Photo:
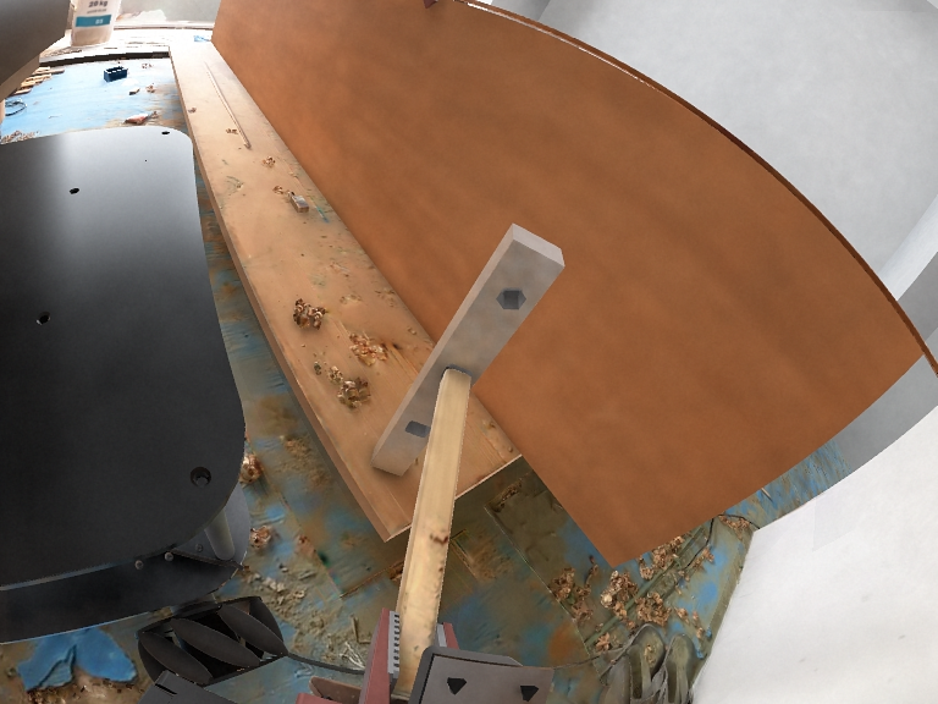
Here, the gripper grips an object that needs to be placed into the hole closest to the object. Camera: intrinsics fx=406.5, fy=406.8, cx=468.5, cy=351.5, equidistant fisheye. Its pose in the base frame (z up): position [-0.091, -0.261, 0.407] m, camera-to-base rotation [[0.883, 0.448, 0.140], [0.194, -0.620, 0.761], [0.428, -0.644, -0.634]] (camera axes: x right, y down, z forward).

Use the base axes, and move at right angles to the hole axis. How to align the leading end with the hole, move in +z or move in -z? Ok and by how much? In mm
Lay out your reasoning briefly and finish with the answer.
Move right ≈ 0.1 mm, along [0.94, 0.12, 0.32]
Move away from the camera ≈ 0.2 mm, along [0.32, 0.04, -0.95]
z: 0.1 × 0.32 + 0.2 × -0.95 = -0.2 mm
Final answer: 0.2 mm -z
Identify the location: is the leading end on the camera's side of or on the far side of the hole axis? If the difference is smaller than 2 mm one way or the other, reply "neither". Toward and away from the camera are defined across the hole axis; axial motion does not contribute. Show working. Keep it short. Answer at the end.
Leading end at [455, 378], hole at [456, 375]
Gap along the axis ≈ 3.7 mm
Pushed straight in, it lands at [456, 375]
Its miss has a component of 0.2 px towards the camera
Scale that way ≈ 0.94 px/mm
Offset = 0.2 / 0.94 = 0.2 mm
Final answer: neither
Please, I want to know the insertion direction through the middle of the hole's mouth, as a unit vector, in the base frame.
[-0.13, 0.99, 0.00]
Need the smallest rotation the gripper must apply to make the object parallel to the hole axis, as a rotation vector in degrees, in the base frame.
[10, 1, 4]
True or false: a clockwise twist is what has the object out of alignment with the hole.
False
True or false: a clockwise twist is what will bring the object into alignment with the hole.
True
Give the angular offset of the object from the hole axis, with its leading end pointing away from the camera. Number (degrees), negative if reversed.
10
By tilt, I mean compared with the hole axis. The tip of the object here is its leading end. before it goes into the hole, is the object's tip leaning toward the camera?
no
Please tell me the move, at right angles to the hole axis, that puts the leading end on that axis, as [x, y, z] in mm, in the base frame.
[0.2, 0.0, -0.2]
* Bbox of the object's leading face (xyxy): [440, 366, 471, 391]
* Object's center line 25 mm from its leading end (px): [452, 400]
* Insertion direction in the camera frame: [0.08, -0.67, 0.74]
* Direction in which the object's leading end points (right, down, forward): [0.07, -0.53, 0.85]
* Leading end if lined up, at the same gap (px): [455, 379]
